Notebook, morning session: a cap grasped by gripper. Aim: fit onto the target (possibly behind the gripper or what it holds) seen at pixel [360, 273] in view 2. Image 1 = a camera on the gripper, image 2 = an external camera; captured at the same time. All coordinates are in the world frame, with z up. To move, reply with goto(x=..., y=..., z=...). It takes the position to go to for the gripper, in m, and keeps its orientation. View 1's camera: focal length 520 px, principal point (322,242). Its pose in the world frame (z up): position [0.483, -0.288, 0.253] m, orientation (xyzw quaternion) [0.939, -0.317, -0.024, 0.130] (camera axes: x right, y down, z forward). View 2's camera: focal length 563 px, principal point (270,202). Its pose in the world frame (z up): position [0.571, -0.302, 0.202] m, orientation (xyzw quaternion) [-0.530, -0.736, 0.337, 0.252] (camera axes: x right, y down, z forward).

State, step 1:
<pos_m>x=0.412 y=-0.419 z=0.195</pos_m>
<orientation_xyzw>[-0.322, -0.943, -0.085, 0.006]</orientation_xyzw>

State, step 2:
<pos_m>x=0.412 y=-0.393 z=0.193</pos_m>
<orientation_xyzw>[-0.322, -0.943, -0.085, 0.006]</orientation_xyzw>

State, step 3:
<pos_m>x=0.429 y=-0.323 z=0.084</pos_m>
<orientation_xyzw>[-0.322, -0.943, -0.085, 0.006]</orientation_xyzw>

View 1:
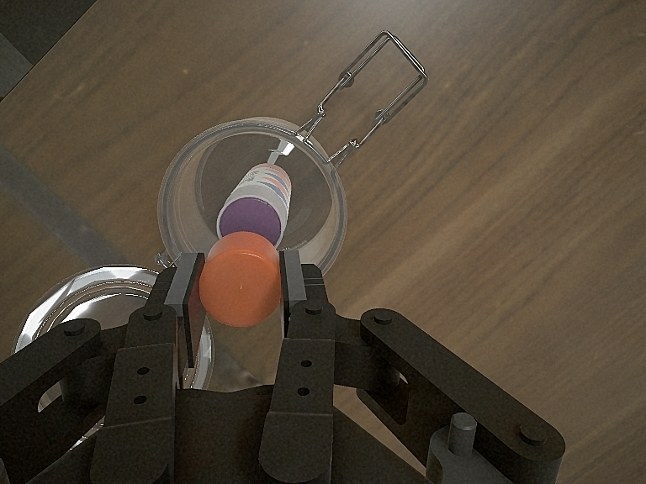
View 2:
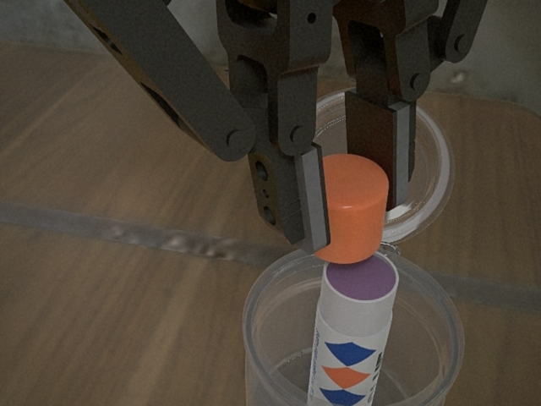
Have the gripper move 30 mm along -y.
goto(x=0.429, y=-0.353, z=0.084)

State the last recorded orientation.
[-0.322, -0.943, -0.085, 0.006]

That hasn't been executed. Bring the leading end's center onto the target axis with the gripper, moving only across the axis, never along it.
goto(x=0.439, y=-0.314, z=0.084)

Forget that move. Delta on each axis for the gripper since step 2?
x=0.017 y=0.070 z=-0.109
